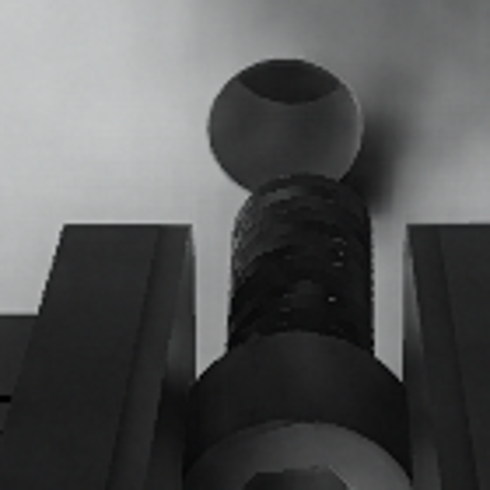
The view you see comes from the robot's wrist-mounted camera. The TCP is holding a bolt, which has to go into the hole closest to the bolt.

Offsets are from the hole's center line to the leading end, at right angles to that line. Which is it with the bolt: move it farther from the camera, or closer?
Move it closer to the camera, 6 mm.
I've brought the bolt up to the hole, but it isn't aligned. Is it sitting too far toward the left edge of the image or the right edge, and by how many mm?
The right edge, 1 mm
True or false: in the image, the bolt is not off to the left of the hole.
True
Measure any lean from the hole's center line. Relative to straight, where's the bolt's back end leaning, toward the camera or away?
It's leaning away from the camera.
